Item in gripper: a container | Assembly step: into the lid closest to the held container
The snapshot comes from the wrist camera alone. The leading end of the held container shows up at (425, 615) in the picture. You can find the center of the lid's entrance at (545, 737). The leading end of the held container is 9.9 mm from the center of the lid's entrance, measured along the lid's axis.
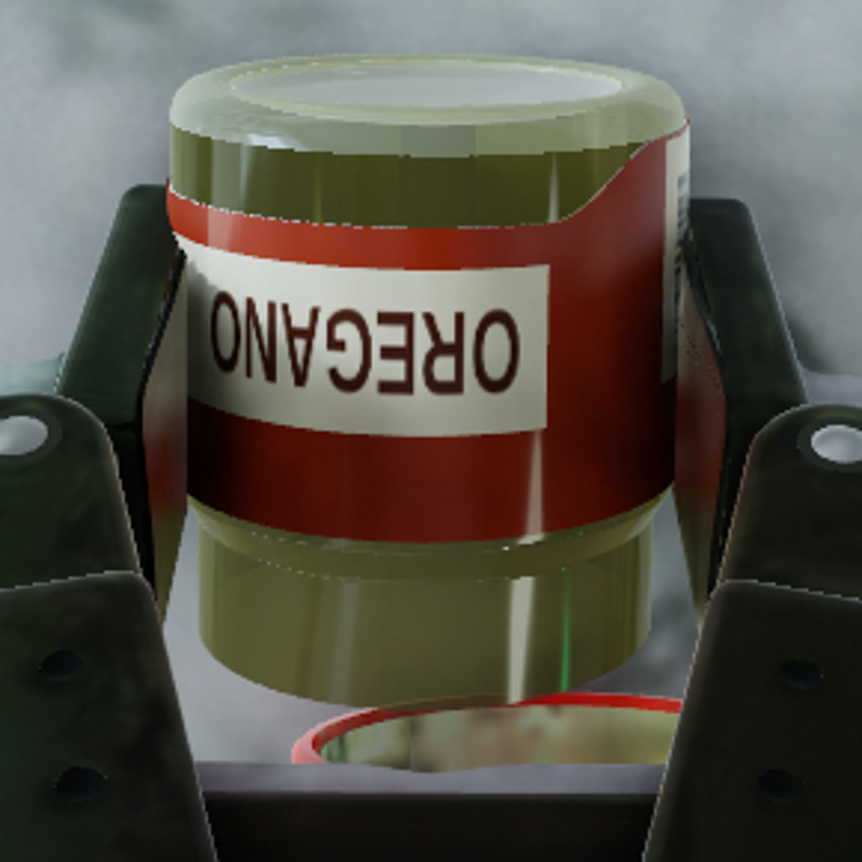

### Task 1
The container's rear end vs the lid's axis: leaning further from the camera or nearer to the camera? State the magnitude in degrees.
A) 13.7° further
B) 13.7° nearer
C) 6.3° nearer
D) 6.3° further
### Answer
B

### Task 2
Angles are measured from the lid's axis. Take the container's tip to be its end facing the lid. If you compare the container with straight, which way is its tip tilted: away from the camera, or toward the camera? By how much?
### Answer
Away from the camera, 13.7 degrees

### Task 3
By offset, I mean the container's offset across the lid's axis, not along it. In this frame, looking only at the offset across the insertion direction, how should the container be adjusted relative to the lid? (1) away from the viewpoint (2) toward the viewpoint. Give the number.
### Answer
2

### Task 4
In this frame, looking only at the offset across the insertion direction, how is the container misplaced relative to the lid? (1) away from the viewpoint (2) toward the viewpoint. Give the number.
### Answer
1
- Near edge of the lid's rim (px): (553, 793)
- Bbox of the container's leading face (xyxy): [198, 537, 648, 713]
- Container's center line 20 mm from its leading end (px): (426, 398)
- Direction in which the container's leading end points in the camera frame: [-0.01, 0.99, 0.14]
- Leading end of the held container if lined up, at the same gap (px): (544, 621)
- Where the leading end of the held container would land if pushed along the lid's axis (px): (426, 728)
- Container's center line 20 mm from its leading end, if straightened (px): (424, 389)
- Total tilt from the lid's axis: 13.7°
